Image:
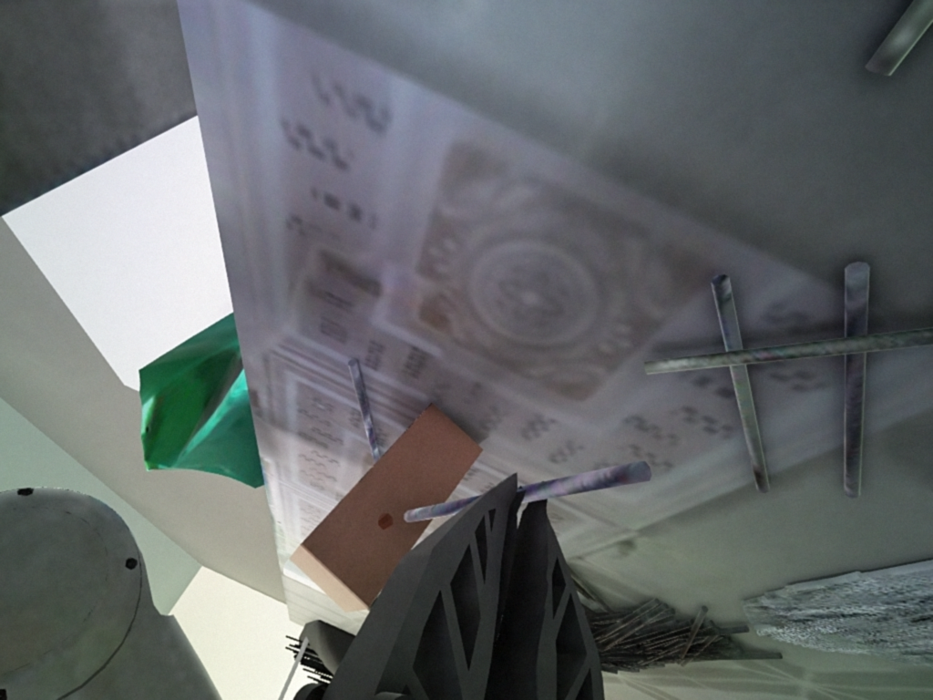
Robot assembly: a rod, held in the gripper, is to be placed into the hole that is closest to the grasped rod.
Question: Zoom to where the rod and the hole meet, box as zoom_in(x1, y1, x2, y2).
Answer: zoom_in(370, 480, 470, 580)
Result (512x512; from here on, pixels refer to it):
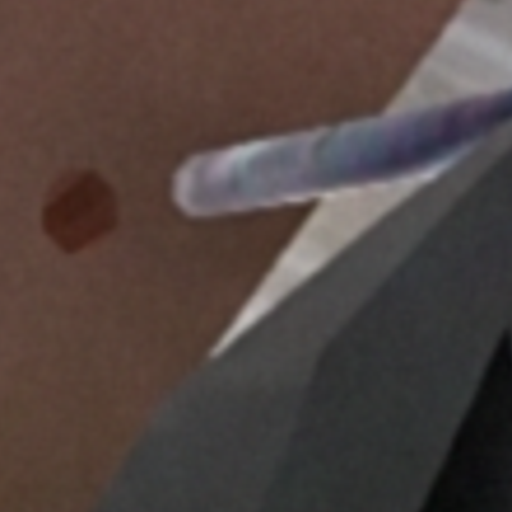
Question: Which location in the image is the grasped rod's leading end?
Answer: (198, 186)
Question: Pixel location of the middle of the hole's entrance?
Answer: (80, 210)
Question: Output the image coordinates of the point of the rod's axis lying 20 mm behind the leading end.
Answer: (326, 161)
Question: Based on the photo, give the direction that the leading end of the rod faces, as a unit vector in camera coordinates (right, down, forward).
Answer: [-0.57, 0.37, 0.73]
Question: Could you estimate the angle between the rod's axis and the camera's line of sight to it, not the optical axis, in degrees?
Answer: 28
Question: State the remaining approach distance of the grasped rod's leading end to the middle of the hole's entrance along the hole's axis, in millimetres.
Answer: 21 mm
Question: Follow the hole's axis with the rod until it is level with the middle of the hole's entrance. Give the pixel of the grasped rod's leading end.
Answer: (123, 235)
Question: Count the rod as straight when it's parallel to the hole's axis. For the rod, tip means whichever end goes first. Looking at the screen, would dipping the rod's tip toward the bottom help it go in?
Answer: Yes
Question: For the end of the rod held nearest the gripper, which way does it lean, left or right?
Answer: right
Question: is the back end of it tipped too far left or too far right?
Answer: right
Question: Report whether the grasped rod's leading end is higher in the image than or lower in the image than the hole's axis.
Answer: Lower
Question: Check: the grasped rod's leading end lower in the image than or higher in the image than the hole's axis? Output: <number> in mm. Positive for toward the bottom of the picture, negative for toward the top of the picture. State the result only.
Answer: 2
